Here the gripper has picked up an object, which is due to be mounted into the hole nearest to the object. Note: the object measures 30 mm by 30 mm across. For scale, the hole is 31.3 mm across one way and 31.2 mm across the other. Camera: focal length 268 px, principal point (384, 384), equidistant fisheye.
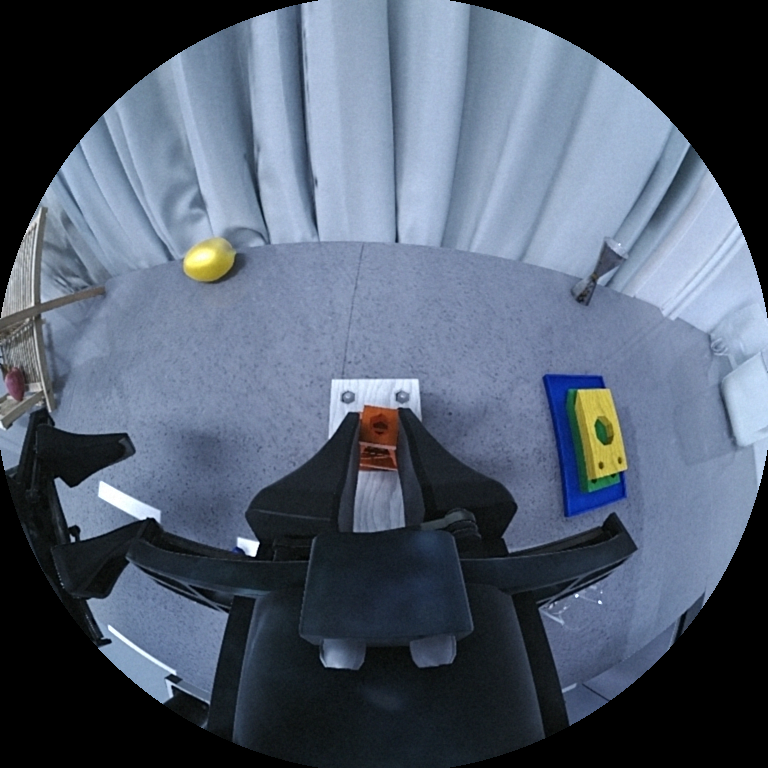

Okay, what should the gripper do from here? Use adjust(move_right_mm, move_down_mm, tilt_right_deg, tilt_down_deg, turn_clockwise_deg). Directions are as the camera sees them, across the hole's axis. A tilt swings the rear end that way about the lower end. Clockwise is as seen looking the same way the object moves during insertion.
adjust(-2.0, 0.4, 0, -1, -9)
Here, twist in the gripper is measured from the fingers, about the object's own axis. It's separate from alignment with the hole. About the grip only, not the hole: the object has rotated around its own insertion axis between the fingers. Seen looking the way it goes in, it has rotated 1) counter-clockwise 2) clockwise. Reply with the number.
2
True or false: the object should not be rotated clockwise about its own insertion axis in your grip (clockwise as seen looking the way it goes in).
True
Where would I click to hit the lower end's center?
(379, 442)
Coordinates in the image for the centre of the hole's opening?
(375, 443)
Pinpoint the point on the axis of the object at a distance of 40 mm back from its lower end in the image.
(380, 425)
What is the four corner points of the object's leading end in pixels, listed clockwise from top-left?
(358, 414), (407, 421), (401, 471), (349, 463)
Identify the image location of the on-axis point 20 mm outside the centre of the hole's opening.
(375, 435)
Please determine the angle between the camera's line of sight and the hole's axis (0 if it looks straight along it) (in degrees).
12 degrees
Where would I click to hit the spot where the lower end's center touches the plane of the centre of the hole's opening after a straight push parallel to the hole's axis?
(379, 443)
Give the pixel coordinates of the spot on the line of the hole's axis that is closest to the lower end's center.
(375, 443)
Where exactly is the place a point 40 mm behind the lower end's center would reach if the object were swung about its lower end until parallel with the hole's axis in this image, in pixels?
(380, 423)
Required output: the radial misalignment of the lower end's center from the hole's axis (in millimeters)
2 mm
